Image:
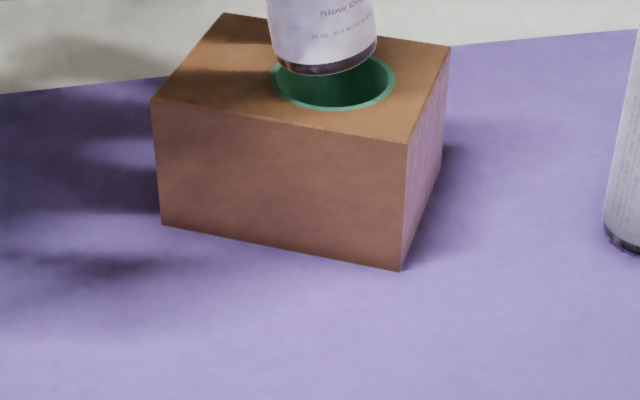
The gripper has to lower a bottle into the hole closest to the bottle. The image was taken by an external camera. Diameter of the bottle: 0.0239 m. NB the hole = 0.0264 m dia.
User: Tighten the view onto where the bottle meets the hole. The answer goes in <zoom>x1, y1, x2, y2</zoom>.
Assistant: <zoom>220, 0, 450, 230</zoom>
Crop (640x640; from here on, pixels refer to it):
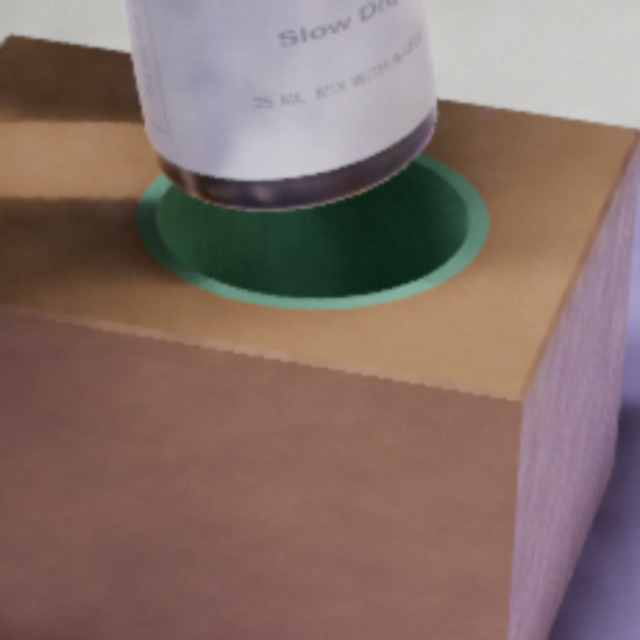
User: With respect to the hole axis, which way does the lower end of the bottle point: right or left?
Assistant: Right
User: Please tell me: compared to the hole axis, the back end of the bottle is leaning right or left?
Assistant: Left
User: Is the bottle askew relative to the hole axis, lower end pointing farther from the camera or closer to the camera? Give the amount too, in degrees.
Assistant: 0 degrees
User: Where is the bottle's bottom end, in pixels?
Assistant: (297, 145)
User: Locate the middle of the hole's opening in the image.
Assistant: (312, 216)
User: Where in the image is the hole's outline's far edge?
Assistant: (313, 141)
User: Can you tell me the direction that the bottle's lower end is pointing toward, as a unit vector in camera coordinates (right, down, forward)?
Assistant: [0.14, 0.80, 0.59]
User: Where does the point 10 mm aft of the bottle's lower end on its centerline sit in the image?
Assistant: (279, 36)
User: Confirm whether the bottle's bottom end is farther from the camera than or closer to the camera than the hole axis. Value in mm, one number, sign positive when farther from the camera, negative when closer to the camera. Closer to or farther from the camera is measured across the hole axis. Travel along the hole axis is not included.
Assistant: -3.0
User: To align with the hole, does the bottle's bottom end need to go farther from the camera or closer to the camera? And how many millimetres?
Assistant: Farther, 3.0 mm
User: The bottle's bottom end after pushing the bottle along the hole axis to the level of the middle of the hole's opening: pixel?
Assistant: (296, 234)
